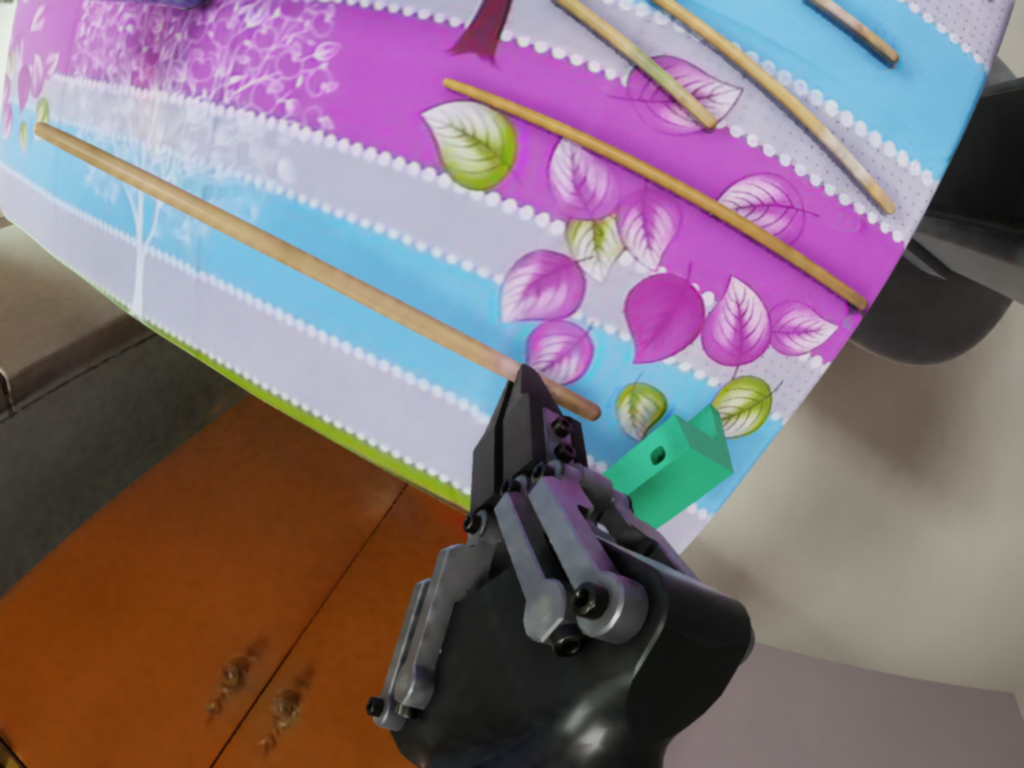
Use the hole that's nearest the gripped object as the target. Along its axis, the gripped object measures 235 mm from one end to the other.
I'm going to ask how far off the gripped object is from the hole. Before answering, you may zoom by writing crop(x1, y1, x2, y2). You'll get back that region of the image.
crop(540, 370, 700, 530)
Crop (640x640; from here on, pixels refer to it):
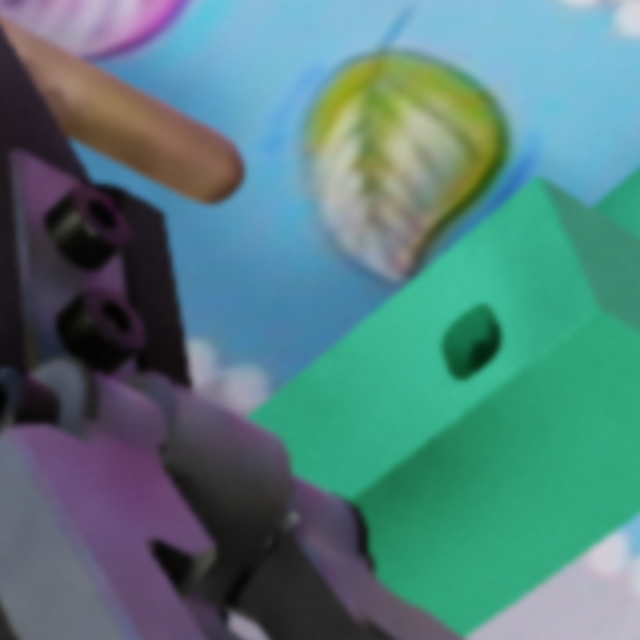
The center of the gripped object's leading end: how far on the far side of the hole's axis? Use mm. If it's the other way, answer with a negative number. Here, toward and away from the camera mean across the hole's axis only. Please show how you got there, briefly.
Leading end at (232, 180), hole at (471, 341)
Gap along the axis ≈ 30.8 mm
Pushed straight in, it lands at (428, 287)
Its miss has a component of 63.4 px to the far side
Scale that way ≈ 6.54 px/mm
Offset = 63.4 / 6.54 = 9.7 mm
Answer: 9.7
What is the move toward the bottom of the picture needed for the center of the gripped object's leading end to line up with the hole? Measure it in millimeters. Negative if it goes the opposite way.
3.0
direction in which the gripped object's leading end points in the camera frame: [0.80, 0.41, 0.44]
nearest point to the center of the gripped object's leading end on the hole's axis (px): (272, 237)
